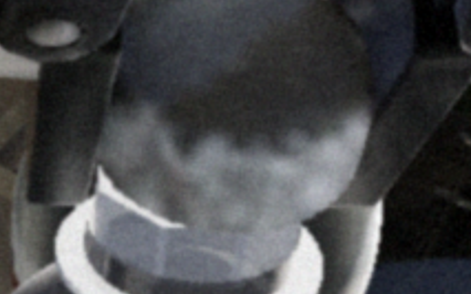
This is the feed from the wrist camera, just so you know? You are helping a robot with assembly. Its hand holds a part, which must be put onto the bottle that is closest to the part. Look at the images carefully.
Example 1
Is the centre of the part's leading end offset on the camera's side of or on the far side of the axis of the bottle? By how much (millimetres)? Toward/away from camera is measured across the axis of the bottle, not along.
Camera's side, 1.9 mm

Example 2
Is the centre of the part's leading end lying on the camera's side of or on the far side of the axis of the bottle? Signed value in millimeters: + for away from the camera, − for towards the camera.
-1.9

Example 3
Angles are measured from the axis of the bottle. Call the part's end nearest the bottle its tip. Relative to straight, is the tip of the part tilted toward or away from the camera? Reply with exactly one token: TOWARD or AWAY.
AWAY

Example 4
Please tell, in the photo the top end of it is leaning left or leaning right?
right

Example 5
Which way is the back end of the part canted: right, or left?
It's canted right.

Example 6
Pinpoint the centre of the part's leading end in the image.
[221, 134]

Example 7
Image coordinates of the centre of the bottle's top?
[199, 173]

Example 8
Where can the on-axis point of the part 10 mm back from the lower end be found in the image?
[238, 64]

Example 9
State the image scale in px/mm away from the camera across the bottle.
4.6

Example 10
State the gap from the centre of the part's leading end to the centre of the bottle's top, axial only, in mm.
6.3 mm

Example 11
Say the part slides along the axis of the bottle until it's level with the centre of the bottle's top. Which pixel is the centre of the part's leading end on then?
[213, 183]

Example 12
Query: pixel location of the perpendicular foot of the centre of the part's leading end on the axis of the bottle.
[206, 124]
